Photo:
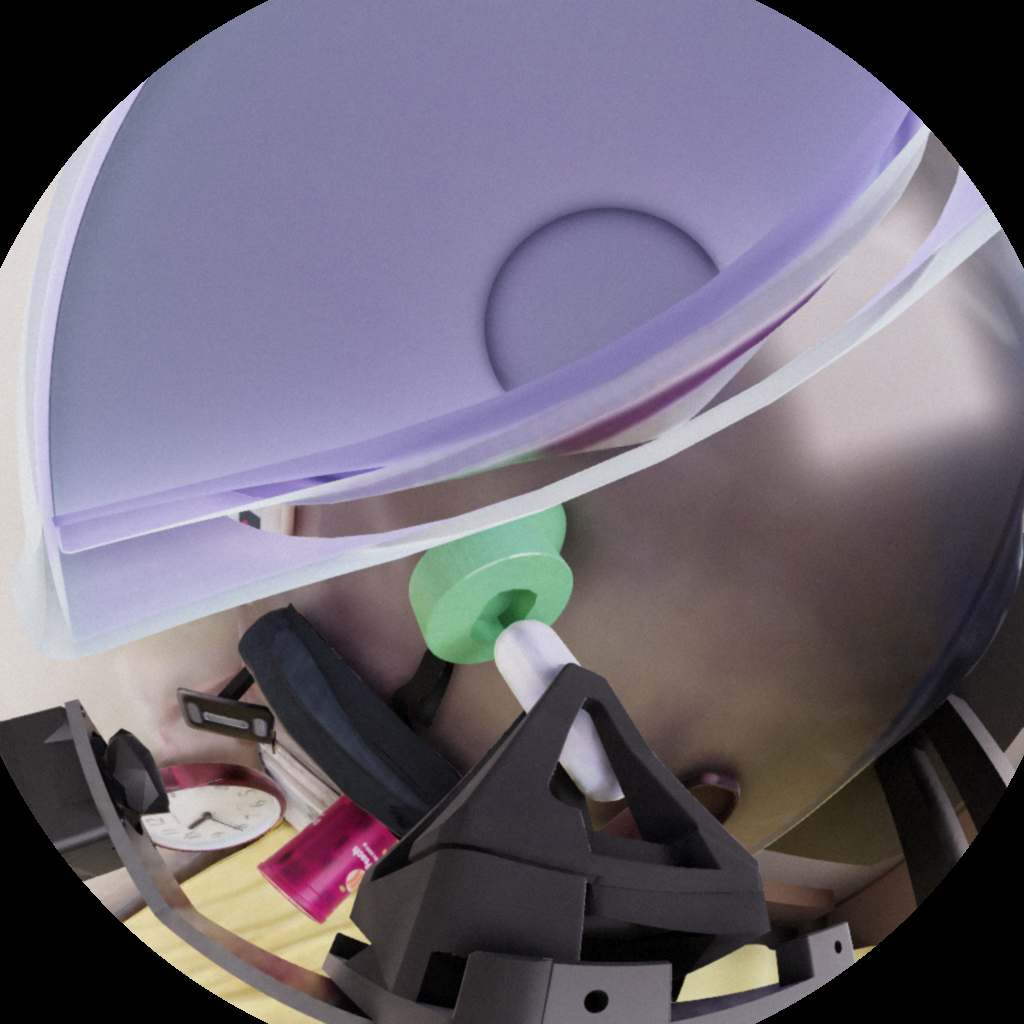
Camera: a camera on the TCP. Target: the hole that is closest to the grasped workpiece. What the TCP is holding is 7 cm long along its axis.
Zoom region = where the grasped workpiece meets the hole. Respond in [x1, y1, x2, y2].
[430, 550, 730, 850]
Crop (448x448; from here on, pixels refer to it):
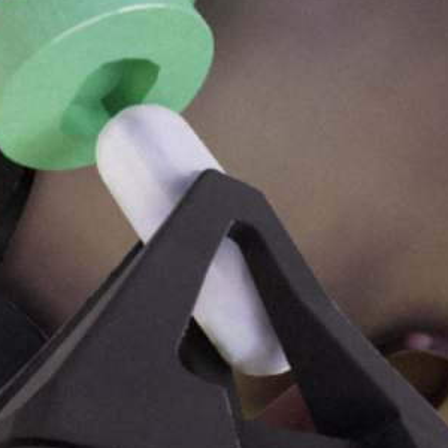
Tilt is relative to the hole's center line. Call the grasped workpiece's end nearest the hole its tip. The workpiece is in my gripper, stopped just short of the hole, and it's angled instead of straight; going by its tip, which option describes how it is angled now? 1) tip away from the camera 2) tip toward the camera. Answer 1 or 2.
2
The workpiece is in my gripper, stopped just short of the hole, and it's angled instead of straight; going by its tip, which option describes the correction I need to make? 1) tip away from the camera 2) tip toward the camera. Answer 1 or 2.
1
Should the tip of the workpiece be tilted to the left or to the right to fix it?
The tip should be tilted to the right.
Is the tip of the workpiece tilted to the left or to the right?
The tip is tilted to the left.
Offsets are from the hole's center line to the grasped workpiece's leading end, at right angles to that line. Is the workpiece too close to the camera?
Yes.
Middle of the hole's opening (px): x=110, y=98
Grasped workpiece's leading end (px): x=121, y=118
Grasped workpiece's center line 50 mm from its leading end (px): x=243, y=289
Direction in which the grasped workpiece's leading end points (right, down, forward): [-0.50, -0.58, 0.64]
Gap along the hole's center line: 8 mm
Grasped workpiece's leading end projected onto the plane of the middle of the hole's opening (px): x=107, y=94
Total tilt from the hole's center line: 5°
